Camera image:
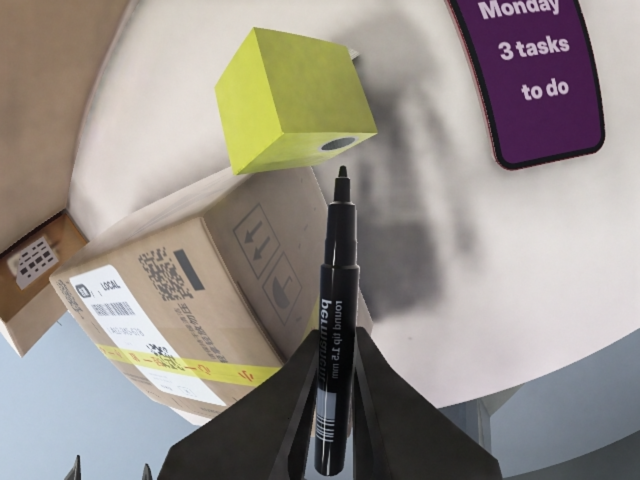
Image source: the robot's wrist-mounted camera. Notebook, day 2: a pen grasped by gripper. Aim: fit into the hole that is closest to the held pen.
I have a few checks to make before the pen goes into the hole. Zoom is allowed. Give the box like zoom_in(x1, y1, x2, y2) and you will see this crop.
zoom_in(270, 120, 450, 300)
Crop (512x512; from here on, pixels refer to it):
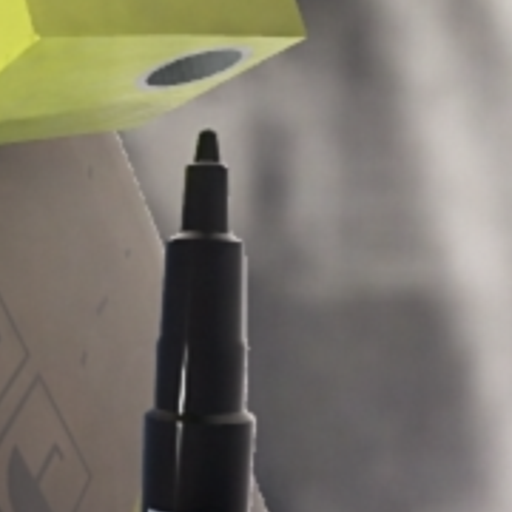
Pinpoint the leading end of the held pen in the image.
(208, 125)
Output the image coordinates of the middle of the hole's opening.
(194, 68)
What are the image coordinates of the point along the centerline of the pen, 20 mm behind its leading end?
(204, 281)
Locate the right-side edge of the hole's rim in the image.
(242, 54)
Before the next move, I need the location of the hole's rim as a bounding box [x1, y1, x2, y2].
[145, 49, 242, 86]
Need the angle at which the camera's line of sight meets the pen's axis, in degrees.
78
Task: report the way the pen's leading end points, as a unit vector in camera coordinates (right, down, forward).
[0.03, -1.00, -0.05]
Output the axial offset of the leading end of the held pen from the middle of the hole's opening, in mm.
7
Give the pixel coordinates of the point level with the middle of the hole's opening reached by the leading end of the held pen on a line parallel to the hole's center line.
(193, 77)
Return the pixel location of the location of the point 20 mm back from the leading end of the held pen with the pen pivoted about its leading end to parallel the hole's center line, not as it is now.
(252, 276)
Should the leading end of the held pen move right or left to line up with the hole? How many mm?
0 mm
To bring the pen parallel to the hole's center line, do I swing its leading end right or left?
Left
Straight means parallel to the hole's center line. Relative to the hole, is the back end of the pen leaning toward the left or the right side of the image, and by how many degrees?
Toward the left side, 17 degrees
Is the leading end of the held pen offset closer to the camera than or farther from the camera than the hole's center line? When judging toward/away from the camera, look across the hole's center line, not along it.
Farther
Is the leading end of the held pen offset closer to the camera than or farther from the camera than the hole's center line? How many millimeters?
4 mm farther
